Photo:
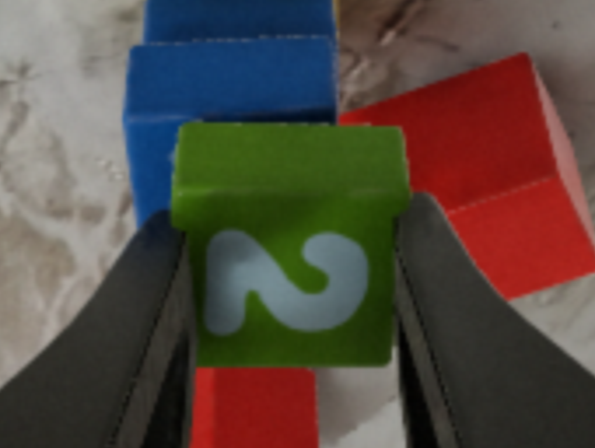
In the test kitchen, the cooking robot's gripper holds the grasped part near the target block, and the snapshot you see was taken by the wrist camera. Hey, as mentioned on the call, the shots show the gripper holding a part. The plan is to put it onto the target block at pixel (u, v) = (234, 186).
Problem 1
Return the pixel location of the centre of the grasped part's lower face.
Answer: [286, 208]
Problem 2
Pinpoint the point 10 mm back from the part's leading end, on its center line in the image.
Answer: [286, 262]
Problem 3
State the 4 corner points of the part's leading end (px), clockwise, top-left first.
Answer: [179, 116], [403, 121], [385, 293], [174, 291]
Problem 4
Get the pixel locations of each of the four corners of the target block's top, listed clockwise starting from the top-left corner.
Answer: [117, 121], [336, 106], [339, 244], [139, 259]
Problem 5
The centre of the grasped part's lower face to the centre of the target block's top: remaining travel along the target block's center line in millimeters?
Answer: 5 mm
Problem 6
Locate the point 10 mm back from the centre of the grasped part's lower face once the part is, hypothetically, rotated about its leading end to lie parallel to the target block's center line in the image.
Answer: [288, 272]
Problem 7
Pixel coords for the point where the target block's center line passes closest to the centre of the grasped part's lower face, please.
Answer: [234, 214]
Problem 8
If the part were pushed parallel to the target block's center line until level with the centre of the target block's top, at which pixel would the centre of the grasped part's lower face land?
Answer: [285, 180]
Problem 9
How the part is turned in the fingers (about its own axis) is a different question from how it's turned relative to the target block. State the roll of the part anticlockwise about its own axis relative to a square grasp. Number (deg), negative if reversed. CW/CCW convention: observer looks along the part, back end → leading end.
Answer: -6
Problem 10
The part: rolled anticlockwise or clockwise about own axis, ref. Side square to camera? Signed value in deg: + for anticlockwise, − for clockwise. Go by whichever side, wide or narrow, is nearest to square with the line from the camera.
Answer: -3
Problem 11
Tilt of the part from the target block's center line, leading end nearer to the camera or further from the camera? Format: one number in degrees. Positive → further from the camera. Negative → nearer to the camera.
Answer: 11
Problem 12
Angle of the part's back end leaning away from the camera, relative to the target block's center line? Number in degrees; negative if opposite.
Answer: -11
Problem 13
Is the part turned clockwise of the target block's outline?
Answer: Yes.
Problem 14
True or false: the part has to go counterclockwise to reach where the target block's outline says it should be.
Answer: True.
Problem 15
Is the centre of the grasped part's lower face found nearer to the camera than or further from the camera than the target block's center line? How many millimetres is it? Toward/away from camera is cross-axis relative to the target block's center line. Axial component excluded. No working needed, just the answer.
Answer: Nearer, 1 mm
